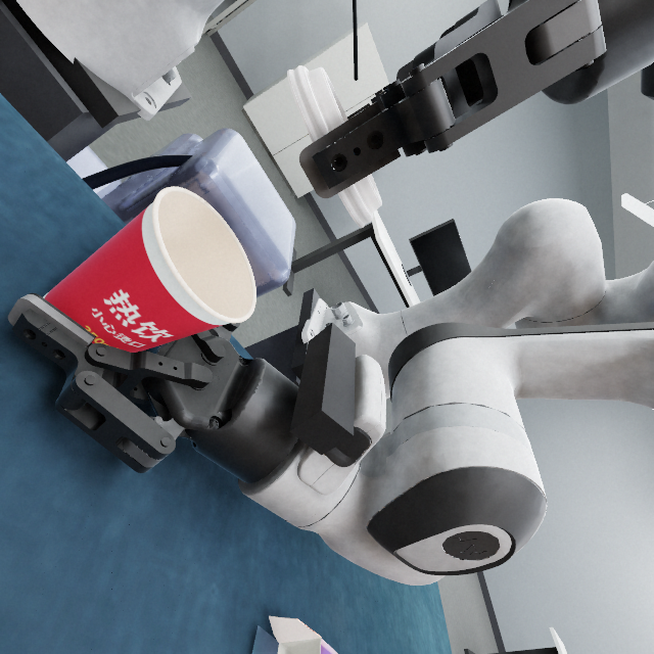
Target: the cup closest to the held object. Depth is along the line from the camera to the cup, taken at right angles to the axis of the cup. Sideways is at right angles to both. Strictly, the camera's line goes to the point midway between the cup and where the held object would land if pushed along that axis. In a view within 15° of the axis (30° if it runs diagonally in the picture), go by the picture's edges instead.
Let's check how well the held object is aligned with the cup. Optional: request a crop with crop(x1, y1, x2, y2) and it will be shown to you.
crop(90, 20, 460, 390)
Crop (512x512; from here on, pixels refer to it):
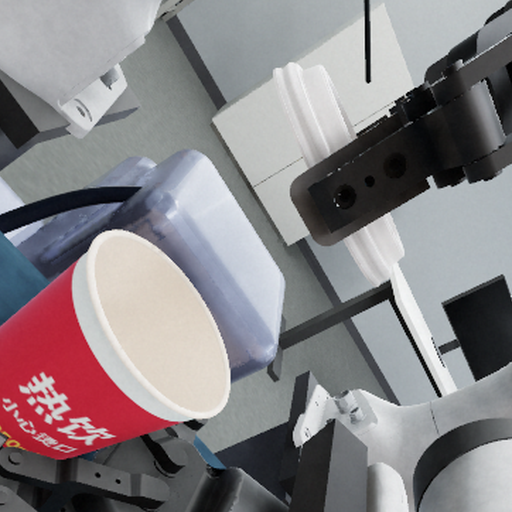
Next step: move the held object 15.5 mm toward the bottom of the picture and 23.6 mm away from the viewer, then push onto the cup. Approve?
Not yet. That move goes the wrong way. Move the held object 15.5 mm toward the bottom of the picture and 23.6 mm toward the viewer. Then slide it straight on.
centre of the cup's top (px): [171, 324]
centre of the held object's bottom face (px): [331, 185]
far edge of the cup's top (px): [205, 301]
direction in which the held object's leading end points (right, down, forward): [-0.88, 0.37, 0.29]
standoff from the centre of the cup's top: 76.3 mm
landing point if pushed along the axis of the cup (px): [173, 277]
